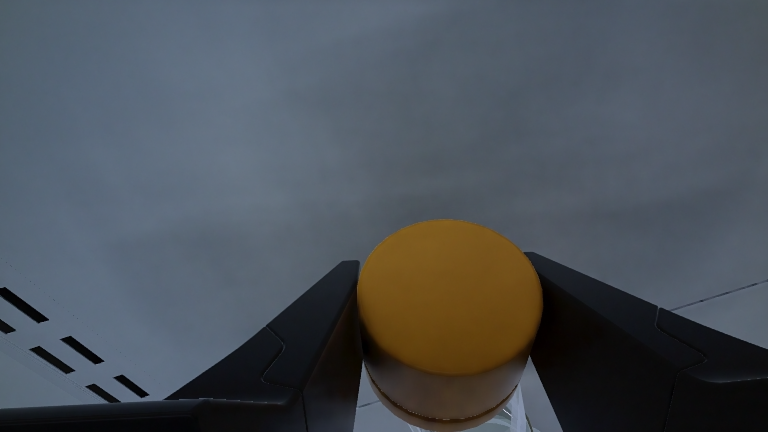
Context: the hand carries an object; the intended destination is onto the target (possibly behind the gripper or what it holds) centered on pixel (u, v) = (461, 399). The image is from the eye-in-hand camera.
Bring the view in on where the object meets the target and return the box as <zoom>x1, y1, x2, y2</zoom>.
<zoom>320, 192, 560, 432</zoom>
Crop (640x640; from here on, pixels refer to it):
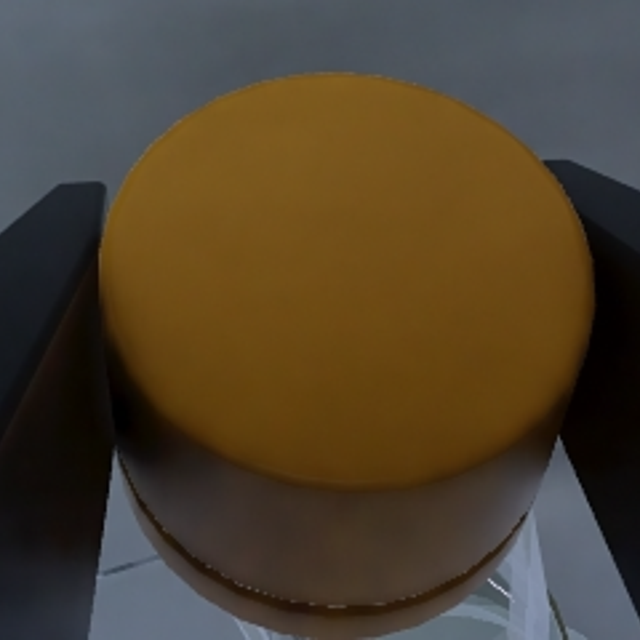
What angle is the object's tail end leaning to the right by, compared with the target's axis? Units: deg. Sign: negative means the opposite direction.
+12
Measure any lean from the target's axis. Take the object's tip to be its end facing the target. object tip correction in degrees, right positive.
12
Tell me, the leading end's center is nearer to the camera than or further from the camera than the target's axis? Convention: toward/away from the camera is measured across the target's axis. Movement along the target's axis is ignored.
Further
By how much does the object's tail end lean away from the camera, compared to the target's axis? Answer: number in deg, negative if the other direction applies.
-7
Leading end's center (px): (324, 428)
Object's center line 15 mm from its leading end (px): (335, 333)
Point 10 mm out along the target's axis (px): (357, 501)
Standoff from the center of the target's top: 17.3 mm
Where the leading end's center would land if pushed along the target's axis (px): (360, 524)
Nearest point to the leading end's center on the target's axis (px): (341, 458)
